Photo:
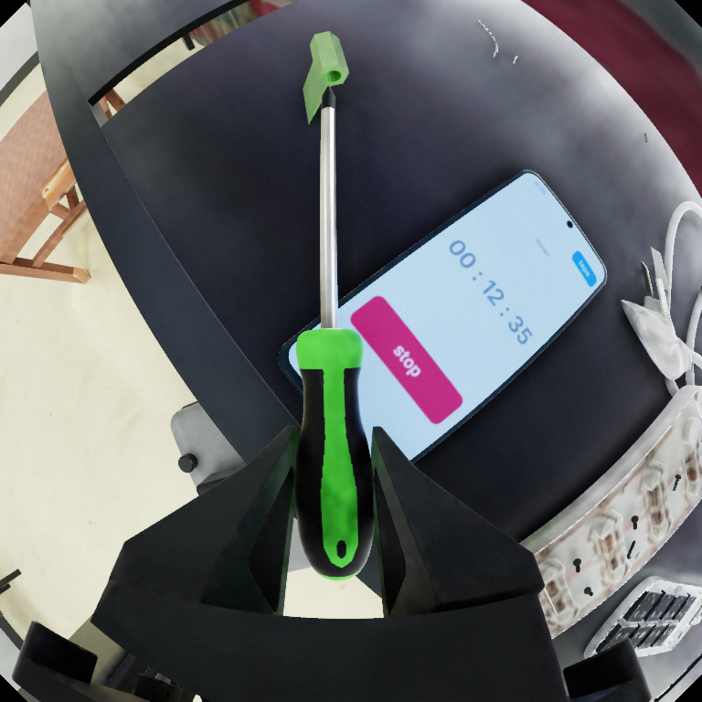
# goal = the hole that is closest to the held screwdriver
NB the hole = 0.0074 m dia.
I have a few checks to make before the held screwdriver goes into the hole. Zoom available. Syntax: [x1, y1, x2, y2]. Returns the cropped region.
[290, 40, 390, 140]
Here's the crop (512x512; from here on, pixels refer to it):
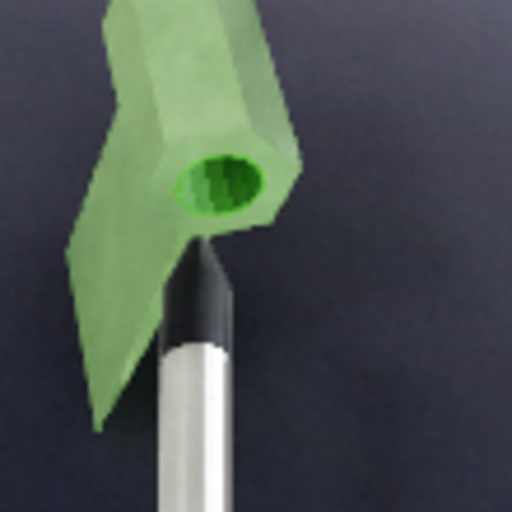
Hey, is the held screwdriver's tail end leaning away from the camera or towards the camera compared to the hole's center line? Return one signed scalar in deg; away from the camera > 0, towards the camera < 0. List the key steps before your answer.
If it were straight, the held screwdriver would be seen about 44° from end-on
It's seen about 43° from end-on
Its tail end leans 44 - 43 = 1° towards the camera, so its leading end points away from the camera
Final answer: -1
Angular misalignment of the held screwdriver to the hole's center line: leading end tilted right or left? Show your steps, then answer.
Leading end at [197, 240]
20 mm back along its center line: [195, 400]
If it were straight, that would be at [232, 398]
The difference has a component of 36.7 px left
At about 12.56 px/mm, that's 36.7 / 12.56 = 2.9 mm
Its tail end leans asin(2.9 / 20) = 8° that way, so its leading end points right
Final answer: right
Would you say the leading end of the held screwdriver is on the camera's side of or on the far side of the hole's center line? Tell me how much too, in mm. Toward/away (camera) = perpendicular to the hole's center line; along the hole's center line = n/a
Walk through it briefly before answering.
Leading end at [197, 240], hole at [220, 185]
Gap along the axis ≈ 7.5 mm
Pushed straight in, it lands at [186, 188]
Its miss has a component of 4.4 px towards the camera
Scale that way ≈ 7.63 px/mm
Offset = 4.4 / 7.63 = 0.6 mm
Final answer: camera's side, 0.6 mm
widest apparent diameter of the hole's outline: 84 px
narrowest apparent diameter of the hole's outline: 55 px
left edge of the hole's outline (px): [179, 194]
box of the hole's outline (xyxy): [179, 156, 261, 213]
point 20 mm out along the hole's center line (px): [255, 332]
